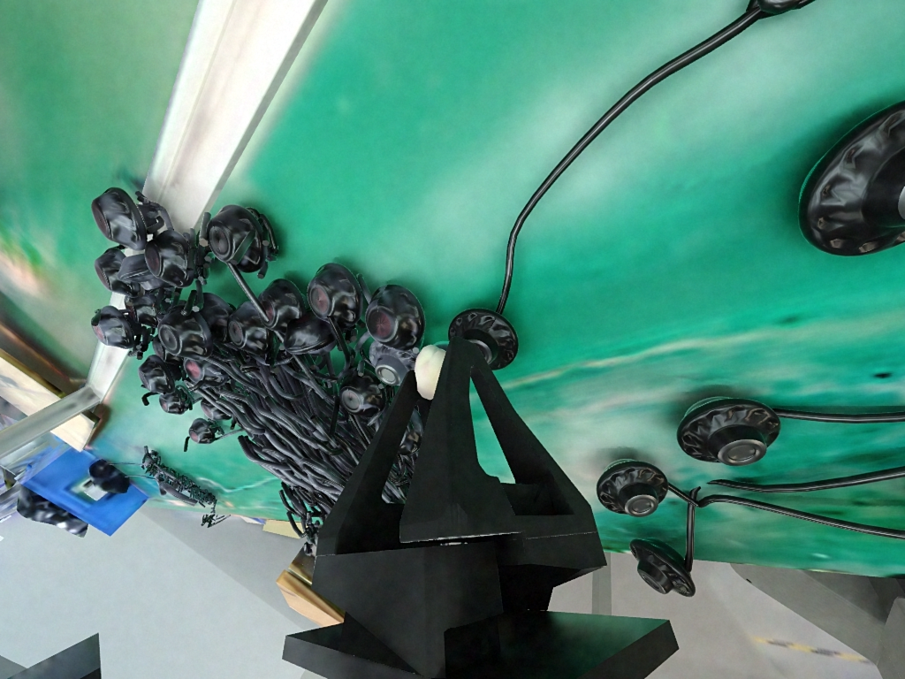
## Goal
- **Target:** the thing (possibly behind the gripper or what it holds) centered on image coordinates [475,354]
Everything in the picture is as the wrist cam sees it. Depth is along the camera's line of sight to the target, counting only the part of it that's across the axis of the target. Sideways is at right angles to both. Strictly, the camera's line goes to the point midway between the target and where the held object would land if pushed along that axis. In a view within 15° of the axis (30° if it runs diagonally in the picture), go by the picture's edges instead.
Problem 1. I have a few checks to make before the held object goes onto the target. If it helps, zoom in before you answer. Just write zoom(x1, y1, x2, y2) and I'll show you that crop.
zoom(410, 330, 520, 440)
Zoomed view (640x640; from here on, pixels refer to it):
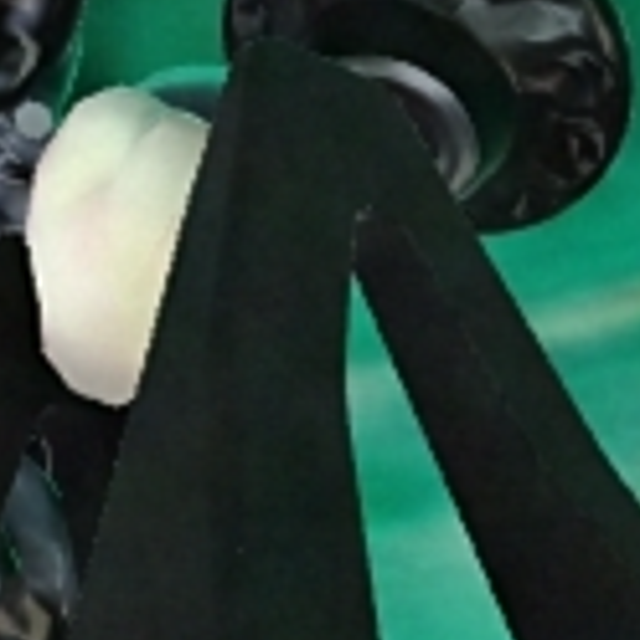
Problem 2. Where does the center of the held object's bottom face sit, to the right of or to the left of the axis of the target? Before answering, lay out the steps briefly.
Leading end at (231, 199), target at (380, 140)
Gap along the axis ≈ 17.3 mm
Pushed straight on, it lands at (302, 84)
Its miss has a component of 95.8 px to the left
Scale that way ≈ 11.05 px/mm
Offset = 95.8 / 11.05 = 8.7 mm
=> left
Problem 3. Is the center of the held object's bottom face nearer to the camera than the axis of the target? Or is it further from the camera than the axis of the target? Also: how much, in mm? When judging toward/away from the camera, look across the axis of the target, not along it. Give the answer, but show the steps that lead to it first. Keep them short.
Leading end at (231, 199), target at (380, 140)
Gap along the axis ≈ 17.3 mm
Pushed straight on, it lands at (302, 84)
Its miss has a component of 10.9 px nearer to the camera
Scale that way ≈ 8.26 px/mm
Offset = 10.9 / 8.26 = 1.3 mm
=> 1.3 mm nearer
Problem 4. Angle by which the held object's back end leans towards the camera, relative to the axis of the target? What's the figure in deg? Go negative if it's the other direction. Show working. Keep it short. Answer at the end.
Leading end at (231, 199)
10 mm back along its center line: (174, 259)
If it were straight, that would be at (184, 275)
The difference has a component of 7.9 px nearer to the camera
At about 8.48 px/mm, that's 7.9 / 8.48 = 0.9 mm
Its back end leans asin(0.9 / 10) = 5° that way, so its leading end points further from the camera
=> +5
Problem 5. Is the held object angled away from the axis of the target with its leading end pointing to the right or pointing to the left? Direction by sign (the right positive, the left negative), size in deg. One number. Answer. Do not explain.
+7
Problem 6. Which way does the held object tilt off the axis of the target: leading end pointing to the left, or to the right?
right
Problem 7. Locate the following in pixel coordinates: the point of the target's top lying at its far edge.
(342, 204)
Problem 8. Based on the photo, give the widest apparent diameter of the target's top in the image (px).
203
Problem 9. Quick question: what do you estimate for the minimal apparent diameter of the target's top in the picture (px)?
151
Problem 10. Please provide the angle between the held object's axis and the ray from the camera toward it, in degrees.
41
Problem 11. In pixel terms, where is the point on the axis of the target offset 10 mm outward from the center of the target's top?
(344, 207)
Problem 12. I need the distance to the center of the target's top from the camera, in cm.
16.5 cm
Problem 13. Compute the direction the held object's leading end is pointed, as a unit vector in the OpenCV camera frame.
[0.44, -0.41, 0.80]
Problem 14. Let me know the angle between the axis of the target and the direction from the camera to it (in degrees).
41
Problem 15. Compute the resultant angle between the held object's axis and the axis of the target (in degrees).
9
